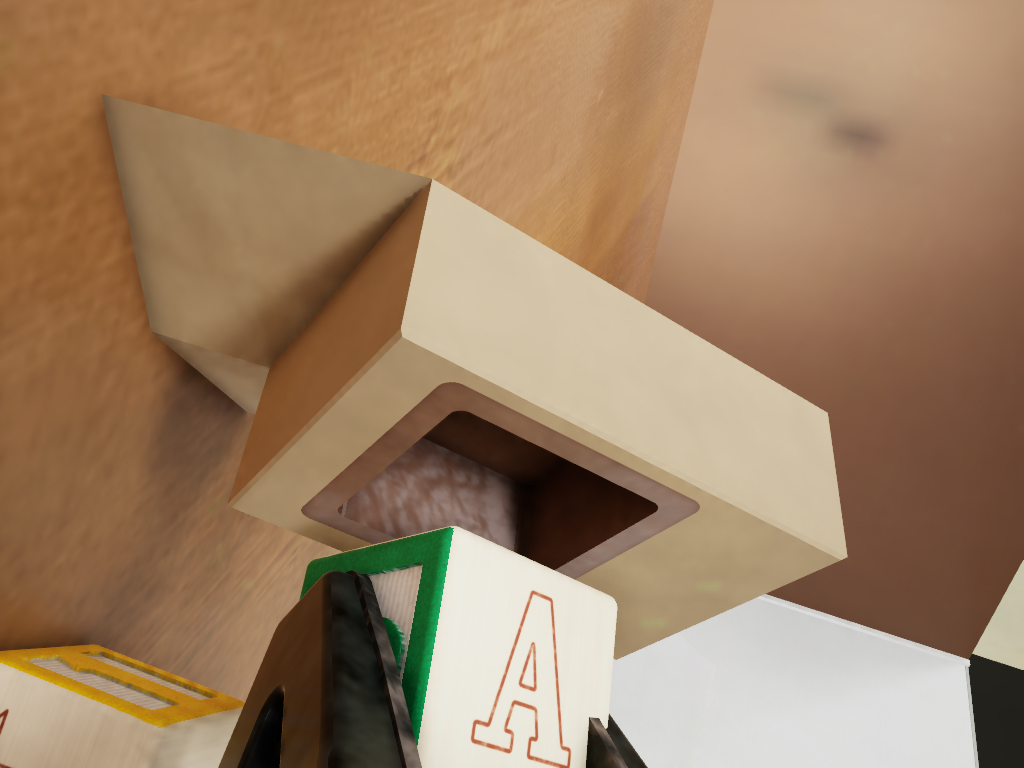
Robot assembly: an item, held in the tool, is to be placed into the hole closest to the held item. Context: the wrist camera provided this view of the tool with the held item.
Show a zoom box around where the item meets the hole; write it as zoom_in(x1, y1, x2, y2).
zoom_in(100, 208, 660, 768)
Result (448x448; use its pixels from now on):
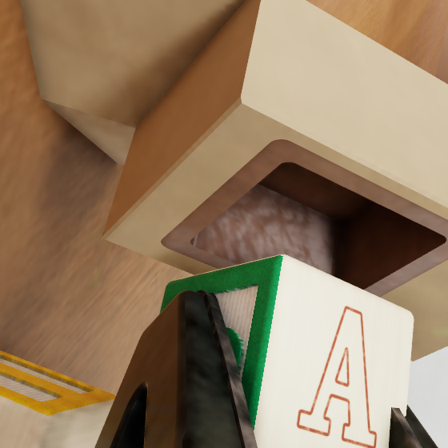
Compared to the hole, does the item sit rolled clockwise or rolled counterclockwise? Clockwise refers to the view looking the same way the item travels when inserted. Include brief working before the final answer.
Across its leading end, its midline runs from (218, 265) to (352, 320)
Matched to the hole, that would run from (209, 268) to (363, 318)
So it's rolled about 11° clockwise
Final answer: clockwise
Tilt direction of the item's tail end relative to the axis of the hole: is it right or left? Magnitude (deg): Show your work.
Leading end at (290, 294)
20 mm back along its center line: (270, 420)
If it were straight, that would be at (274, 414)
The difference has a component of 3.7 px left
At about 6.59 px/mm, that's 3.7 / 6.59 = 0.6 mm
Its tail end leans asin(0.6 / 20) = 2° that way, so its leading end points right
Final answer: left, 2 degrees
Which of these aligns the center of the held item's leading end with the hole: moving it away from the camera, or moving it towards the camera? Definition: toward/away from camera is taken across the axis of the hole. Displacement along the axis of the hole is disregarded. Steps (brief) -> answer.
Leading end at (290, 294), hole at (314, 241)
Gap along the axis ≈ 7.3 mm
Pushed straight in, it lands at (295, 256)
Its miss has a component of 17.3 px away from the camera
Scale that way ≈ 3.06 px/mm
Offset = 17.3 / 3.06 = 5.7 mm
Final answer: towards
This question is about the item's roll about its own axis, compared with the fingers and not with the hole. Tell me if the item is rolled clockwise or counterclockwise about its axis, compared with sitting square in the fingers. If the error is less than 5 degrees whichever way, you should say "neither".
clockwise
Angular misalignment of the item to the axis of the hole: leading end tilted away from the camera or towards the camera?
towards
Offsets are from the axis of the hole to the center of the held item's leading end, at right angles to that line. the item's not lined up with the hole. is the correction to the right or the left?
to the right
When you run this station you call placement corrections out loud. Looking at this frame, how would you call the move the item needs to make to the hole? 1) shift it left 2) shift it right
2
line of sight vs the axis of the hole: 59 degrees
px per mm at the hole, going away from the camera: 3.2
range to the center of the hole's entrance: 13.4 cm
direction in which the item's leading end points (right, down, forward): [0.13, -0.87, 0.47]
